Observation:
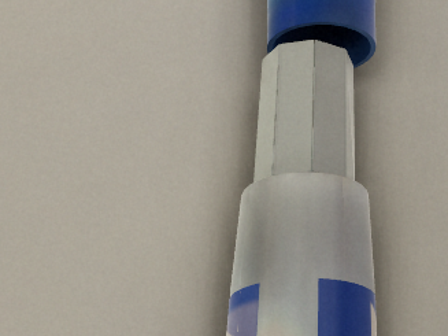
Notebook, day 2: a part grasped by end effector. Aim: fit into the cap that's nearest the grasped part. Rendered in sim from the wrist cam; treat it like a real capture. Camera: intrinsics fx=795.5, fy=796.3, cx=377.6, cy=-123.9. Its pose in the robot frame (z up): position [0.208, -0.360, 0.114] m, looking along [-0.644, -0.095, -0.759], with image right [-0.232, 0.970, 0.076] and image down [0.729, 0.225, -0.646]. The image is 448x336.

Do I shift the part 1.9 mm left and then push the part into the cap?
No. That move goes the wrong way. Swing the part's back end 2° away from the camera, pivoting on its leading end. Shift the part 1.9 mm right. Then slide it straight in.
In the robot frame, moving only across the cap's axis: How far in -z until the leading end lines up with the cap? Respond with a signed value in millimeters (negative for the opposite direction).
0.4
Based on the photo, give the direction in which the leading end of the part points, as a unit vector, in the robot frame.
[-0.96, -0.27, -0.03]
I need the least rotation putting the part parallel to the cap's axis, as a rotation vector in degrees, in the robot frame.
[-1, 2, 1]
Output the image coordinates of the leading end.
[308, 63]
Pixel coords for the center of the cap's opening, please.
[321, 49]
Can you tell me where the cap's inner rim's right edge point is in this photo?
[371, 48]
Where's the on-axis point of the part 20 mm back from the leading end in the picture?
[304, 206]
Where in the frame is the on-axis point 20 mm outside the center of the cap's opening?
[321, 190]
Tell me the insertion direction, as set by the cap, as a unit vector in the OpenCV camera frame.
[-0.05, -0.77, 0.64]
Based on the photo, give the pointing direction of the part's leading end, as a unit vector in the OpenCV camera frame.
[-0.04, -0.74, 0.67]
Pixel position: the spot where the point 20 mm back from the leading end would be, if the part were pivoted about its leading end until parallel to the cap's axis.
[306, 208]
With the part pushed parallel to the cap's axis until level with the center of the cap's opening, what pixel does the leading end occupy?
[308, 48]
